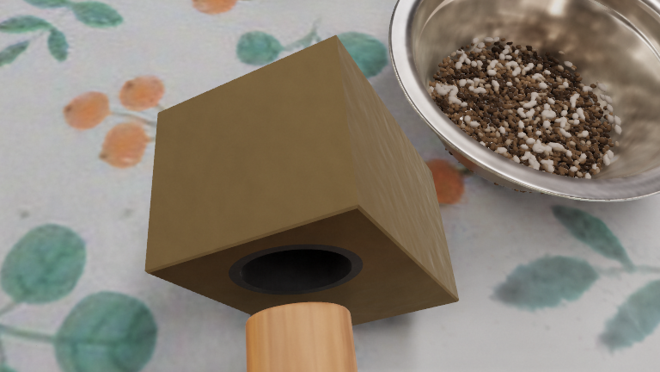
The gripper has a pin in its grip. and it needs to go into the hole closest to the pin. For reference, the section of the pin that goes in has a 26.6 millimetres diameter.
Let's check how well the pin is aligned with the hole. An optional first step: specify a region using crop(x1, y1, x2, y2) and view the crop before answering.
crop(190, 182, 380, 372)
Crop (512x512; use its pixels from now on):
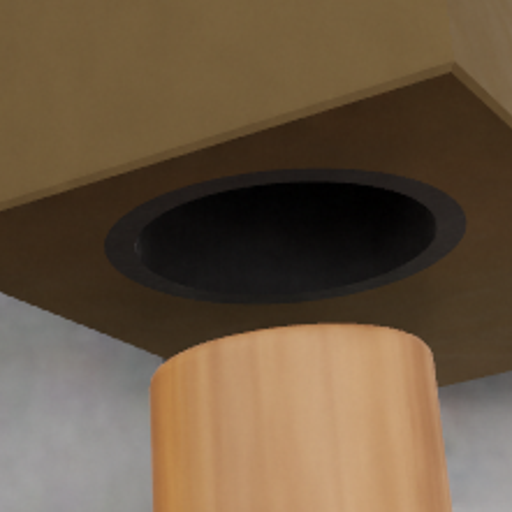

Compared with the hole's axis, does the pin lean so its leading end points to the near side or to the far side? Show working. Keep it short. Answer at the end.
Leading end at (291, 362)
10 mm back along its center line: (300, 472)
If it were straight, that would be at (298, 471)
The difference has a component of 1.0 px to the far side
At about 2.61 px/mm, that's 1.0 / 2.61 = 0.4 mm
Its tail end leans asin(0.4 / 10) = 2° that way, so its leading end points to the near side
Answer: Near side
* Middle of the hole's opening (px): (287, 242)
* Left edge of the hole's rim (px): (135, 254)
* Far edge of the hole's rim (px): (290, 294)
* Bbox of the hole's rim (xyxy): [136, 181, 436, 295]
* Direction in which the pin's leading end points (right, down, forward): [-0.11, -0.88, 0.46]
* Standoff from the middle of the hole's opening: 11.7 mm
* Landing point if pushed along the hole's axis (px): (284, 244)
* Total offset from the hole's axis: 0.4 mm
